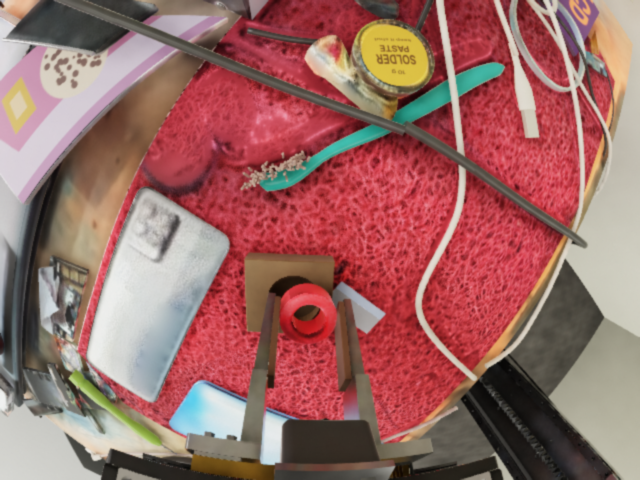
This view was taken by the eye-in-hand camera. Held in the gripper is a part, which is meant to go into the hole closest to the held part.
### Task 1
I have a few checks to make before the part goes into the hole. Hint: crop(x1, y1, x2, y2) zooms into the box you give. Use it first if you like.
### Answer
crop(240, 240, 370, 370)
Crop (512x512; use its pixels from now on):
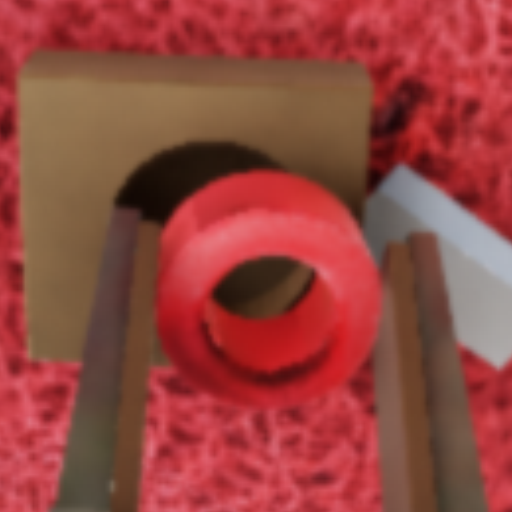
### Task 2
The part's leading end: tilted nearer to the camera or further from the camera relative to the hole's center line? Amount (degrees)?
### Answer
Further, 1 deg
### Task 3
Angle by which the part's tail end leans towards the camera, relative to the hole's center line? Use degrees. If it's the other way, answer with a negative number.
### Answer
1
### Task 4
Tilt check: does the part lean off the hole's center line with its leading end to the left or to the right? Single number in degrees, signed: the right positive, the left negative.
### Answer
-5
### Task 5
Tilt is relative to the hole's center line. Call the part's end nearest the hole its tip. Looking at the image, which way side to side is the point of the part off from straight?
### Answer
Left
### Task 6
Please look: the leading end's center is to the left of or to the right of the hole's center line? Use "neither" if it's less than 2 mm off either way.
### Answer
Right
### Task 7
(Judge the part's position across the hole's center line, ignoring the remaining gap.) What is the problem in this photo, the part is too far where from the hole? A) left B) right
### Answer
B
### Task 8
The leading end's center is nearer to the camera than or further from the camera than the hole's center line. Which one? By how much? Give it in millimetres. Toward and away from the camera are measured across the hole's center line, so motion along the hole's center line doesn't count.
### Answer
Further, 2.0 mm
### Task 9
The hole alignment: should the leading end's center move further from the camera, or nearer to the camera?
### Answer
Nearer
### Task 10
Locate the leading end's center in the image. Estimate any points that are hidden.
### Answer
[259, 268]
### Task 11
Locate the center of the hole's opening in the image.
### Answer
[212, 240]
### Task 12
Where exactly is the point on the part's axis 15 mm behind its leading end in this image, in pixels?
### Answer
[270, 314]
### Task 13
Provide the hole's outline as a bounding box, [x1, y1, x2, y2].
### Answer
[107, 141, 317, 332]
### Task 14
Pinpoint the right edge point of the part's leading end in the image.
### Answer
[364, 265]
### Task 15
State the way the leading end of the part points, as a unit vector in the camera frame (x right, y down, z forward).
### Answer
[-0.14, -0.20, 0.97]
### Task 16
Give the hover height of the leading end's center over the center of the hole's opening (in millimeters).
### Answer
5.1 mm
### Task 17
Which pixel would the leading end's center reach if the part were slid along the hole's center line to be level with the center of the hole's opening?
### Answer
[259, 253]
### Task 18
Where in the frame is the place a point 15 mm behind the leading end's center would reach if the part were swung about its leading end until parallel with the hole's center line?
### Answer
[261, 315]
